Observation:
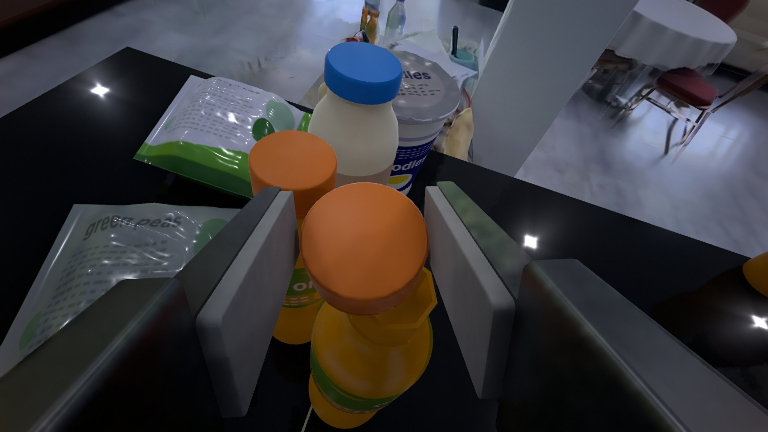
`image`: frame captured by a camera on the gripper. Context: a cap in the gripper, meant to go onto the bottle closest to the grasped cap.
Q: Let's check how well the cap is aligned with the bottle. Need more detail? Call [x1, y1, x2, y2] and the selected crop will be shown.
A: [260, 152, 540, 432]
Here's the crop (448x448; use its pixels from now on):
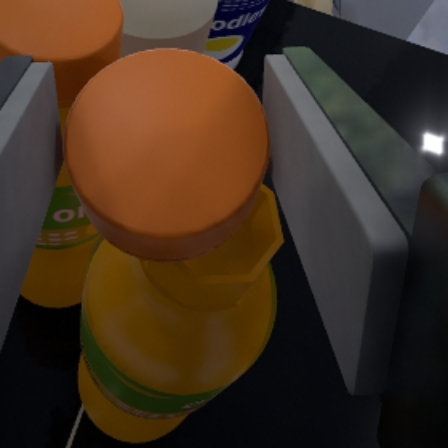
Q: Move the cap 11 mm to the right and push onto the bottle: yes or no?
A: No. Tilt the cap's top 5 degrees to the right and 13 degrees further from the camera, pivoting on its lower end. Then make that move, and push it straight on.
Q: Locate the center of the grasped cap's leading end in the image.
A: (168,172)
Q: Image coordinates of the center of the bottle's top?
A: (216,217)
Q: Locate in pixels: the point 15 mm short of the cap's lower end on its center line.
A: (167,140)
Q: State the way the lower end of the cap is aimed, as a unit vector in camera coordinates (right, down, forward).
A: [-0.04, 0.45, 0.89]
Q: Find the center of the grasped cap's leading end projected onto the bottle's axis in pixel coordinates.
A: (225,198)
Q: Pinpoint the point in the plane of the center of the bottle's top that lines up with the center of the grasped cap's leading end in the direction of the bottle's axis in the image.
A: (162,191)
